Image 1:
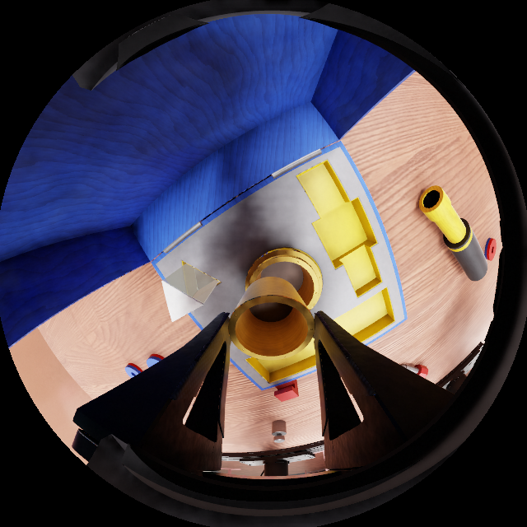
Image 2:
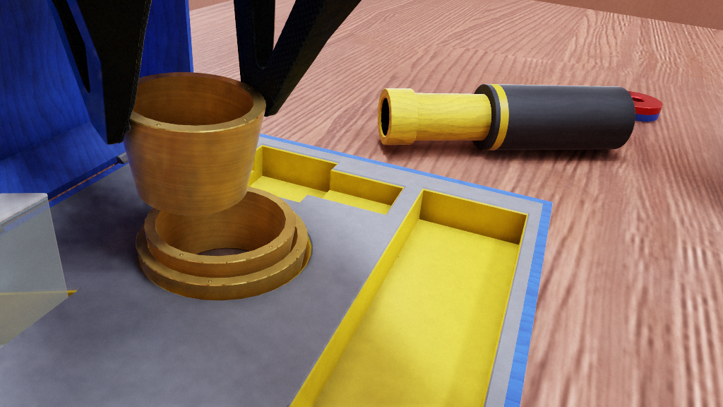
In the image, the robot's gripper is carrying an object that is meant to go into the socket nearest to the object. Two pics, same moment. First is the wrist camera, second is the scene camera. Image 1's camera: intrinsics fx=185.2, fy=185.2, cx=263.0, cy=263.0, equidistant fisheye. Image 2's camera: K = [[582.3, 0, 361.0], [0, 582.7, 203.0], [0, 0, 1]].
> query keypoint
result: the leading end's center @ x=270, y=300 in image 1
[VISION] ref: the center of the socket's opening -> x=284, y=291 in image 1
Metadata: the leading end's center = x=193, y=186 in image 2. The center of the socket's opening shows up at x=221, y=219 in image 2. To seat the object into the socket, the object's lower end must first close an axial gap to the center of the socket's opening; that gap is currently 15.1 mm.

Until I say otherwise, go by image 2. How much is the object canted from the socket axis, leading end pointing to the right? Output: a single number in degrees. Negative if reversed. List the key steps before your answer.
Leading end at x=193, y=186
30 mm back along its center line: x=191, y=99
If it were straight, that would be at x=187, y=97
The difference has a component of 4.0 px to the right
At about 3.53 px/mm, that's 4.0 / 3.53 = 1.1 mm
Its rear end leans asin(1.1 / 30) = 2° that way, so its leading end points to the left
Final answer: -2
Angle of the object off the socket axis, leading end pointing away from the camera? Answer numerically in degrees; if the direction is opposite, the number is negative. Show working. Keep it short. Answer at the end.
If it were straight, the object would be seen about 62° from end-on
It's seen about 59° from end-on
Its rear end leans 62 - 59 = 3° nearer to the camera, so its leading end points further from the camera
Final answer: 3
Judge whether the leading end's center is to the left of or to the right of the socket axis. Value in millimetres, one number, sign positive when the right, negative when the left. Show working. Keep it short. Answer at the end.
Leading end at x=193, y=186, socket at x=221, y=219
Gap along the axis ≈ 15.1 mm
Pushed straight in, it lands at x=196, y=226
Its miss has a component of 26.2 px to the left
Scale that way ≈ 3.06 px/mm
Offset = 26.2 / 3.06 = 8.6 mm
Final answer: -8.6
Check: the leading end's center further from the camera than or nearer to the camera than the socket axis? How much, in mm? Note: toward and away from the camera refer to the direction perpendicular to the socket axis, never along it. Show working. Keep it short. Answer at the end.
Image 2: leading end at x=193, y=186, socket at x=221, y=219
Image 1: leading end at x=270, y=300, socket at x=284, y=291
Let g be the gap along the axis, d the offset away from image 2's camera, and s the offset to the right in image 2
s ≈ -8.6 mm
In image 2 it looks 10.9 mm out along the axis: 0.85 g + 0.52 d + 0.01 s = 10.9
In image 1 it looks 4.9 mm out along the axis: 0.43 g - 0.74 d + 0.51 s = 4.9
Solving: g = 15.2 mm, d = -3.7 mm
Final answer: nearer, 3.7 mm
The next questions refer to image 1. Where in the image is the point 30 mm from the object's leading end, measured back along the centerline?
x=271, y=332
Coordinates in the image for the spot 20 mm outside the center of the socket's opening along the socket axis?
x=286, y=305
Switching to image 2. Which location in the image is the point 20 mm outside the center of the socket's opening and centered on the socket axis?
x=219, y=167
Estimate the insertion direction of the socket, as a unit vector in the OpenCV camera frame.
[-0.08, 0.87, 0.49]
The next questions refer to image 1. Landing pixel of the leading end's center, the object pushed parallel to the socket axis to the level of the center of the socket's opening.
x=270, y=290
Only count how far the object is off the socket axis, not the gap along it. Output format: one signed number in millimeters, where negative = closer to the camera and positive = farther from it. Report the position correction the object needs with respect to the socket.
1.1
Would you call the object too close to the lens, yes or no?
Yes
